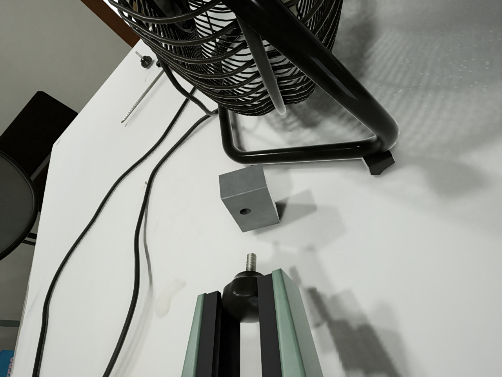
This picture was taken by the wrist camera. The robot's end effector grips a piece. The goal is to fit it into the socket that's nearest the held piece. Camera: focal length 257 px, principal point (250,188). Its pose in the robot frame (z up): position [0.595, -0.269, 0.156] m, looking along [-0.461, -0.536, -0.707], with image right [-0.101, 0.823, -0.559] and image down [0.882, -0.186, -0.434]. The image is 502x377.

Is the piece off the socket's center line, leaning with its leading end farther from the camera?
Yes
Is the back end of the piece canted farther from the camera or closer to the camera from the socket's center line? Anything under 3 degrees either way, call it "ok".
Closer
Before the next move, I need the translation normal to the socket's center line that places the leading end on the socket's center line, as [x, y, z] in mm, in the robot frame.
[0.0, 0.1, -0.5]
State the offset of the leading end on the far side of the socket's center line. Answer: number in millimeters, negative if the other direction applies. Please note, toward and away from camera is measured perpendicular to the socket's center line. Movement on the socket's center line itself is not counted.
-0.4
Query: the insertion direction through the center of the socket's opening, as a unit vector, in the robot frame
[-0.96, -0.29, 0.00]
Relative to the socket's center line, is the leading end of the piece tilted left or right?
Right
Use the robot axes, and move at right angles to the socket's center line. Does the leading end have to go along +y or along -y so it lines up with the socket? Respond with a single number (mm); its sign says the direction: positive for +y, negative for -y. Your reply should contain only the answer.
0.1
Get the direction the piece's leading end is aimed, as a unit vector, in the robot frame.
[-0.88, -0.30, -0.37]
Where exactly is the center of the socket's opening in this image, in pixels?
(245,211)
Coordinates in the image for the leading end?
(251,256)
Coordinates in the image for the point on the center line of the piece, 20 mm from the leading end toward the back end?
(250,286)
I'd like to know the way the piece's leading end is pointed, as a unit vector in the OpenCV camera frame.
[0.04, -0.56, 0.83]
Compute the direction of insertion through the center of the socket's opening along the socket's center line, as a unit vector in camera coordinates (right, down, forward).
[-0.14, -0.79, 0.60]
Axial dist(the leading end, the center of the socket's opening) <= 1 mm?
No
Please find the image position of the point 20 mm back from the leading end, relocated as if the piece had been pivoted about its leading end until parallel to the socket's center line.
(257,291)
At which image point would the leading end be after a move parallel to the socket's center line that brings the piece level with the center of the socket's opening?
(244,211)
